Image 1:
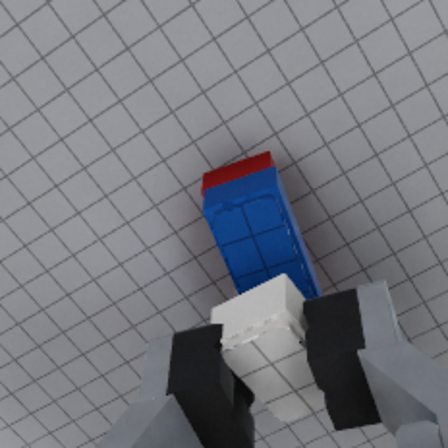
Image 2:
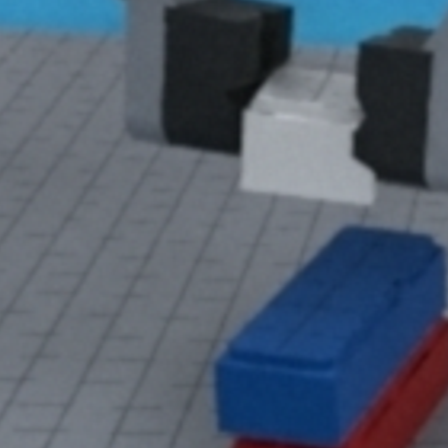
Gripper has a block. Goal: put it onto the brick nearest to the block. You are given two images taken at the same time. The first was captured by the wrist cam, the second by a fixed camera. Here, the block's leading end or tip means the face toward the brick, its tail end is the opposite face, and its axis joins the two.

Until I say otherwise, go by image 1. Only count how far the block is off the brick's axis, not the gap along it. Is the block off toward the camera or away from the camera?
toward the camera
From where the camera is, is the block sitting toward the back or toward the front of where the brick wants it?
front
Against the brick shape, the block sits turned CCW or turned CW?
CCW
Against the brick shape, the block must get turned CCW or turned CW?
CW
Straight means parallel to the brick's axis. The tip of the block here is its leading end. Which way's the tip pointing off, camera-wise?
Toward the camera.
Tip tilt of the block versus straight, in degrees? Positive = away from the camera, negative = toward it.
-8°
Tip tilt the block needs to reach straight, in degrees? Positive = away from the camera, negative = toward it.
+8°
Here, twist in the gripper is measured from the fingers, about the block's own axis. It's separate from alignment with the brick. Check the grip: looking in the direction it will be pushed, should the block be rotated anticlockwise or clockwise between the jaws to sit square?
It should be rotated clockwise between the jaws.
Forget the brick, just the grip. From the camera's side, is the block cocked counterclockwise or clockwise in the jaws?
counterclockwise
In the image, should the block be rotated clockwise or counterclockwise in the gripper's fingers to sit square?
clockwise
